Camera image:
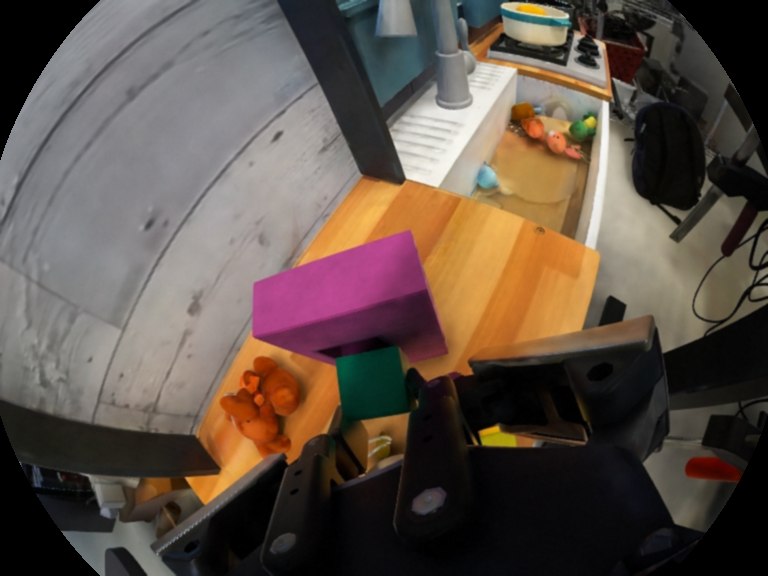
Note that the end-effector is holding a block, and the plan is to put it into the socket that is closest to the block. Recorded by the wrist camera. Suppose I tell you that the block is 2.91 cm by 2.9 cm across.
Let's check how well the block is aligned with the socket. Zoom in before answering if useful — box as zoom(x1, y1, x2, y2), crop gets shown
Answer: zoom(260, 270, 440, 450)
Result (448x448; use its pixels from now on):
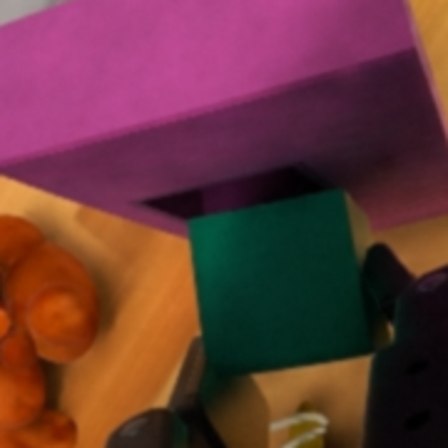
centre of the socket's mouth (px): (243, 200)
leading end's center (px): (284, 217)
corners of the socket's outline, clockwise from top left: (138, 202), (293, 166), (335, 197), (205, 227)
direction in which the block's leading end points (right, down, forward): [-0.16, -0.88, 0.44]
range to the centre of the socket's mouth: 13.8 cm
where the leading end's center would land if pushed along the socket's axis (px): (280, 194)
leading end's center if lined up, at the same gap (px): (247, 224)
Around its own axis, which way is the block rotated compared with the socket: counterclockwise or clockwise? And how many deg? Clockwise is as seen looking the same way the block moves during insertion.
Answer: 3 degrees clockwise
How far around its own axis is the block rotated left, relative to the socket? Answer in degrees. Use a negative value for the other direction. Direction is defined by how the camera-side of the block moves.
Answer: -3
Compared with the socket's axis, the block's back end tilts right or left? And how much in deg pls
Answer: 1 degree left
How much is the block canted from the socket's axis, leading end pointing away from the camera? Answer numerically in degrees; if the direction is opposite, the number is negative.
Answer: 0
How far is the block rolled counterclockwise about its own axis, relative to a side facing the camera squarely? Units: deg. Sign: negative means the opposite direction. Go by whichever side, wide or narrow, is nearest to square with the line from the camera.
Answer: 14
